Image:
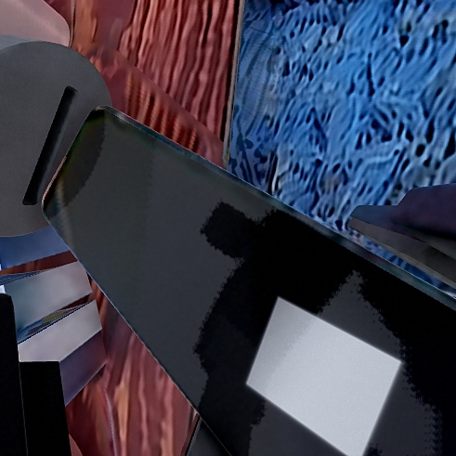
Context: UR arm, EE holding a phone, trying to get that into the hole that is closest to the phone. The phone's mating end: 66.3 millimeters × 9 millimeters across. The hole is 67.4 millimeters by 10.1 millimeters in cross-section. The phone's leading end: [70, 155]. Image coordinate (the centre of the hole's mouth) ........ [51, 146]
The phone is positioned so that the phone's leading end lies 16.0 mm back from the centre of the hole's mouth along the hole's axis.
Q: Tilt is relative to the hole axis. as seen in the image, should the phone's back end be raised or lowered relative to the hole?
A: it should be raised.
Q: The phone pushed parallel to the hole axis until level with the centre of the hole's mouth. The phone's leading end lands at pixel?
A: [49, 146]
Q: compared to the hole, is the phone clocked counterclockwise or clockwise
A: counterclockwise
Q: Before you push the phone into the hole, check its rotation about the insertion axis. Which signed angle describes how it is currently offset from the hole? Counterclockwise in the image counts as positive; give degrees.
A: +2.6°
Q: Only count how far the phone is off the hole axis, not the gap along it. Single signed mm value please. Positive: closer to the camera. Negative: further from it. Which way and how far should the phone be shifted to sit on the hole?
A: -1.6
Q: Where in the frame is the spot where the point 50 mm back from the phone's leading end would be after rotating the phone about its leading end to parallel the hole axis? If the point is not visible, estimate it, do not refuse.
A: [153, 192]
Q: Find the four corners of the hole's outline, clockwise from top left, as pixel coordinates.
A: [66, 84], [79, 91], [36, 205], [21, 205]
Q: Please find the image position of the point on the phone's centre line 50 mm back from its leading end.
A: [140, 216]
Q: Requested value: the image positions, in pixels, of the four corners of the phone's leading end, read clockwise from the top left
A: [90, 106], [101, 111], [52, 199], [38, 200]
